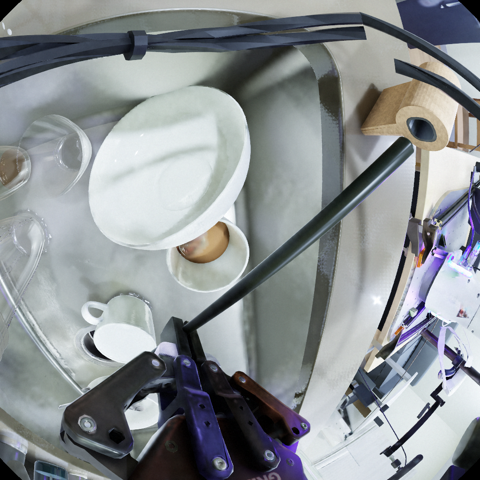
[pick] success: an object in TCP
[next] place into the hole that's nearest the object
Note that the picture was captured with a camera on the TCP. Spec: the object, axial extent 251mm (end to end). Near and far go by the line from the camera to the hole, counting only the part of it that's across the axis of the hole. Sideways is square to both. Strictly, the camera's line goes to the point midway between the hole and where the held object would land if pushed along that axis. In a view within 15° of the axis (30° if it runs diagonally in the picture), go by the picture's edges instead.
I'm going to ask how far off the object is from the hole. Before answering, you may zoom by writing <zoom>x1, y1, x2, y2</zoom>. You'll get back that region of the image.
<zoom>330, 30, 480, 180</zoom>
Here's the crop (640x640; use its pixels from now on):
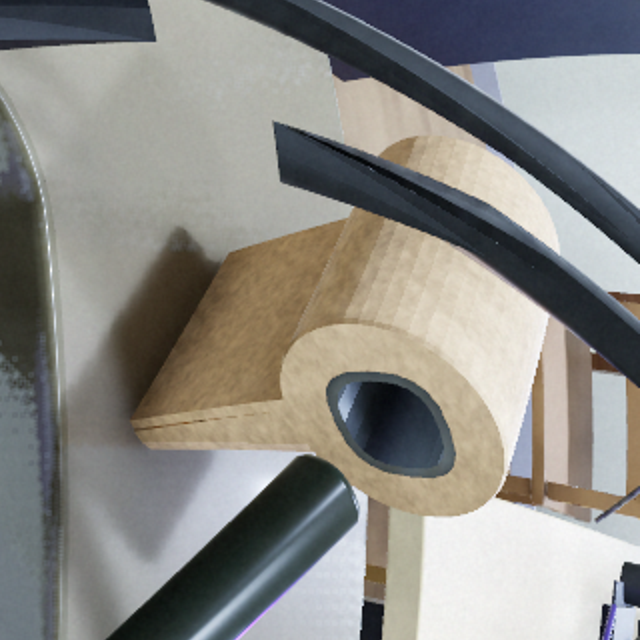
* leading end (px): [335, 480]
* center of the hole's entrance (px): [390, 425]
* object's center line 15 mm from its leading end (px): [238, 576]
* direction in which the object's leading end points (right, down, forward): [0.66, -0.62, -0.43]
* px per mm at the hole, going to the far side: 5.6
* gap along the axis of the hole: 18.2 mm
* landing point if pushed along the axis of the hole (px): [385, 366]
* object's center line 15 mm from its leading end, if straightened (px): [281, 593]
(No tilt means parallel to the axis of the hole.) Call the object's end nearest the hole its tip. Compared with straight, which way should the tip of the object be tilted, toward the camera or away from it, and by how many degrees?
Away from the camera, 13°
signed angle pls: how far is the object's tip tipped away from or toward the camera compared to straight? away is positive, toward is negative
-13°
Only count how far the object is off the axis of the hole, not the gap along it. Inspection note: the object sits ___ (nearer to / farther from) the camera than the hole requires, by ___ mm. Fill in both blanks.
Nearer to, 8.3 mm
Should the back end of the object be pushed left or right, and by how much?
Right, 17°
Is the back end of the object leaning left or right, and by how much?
Left, 17°
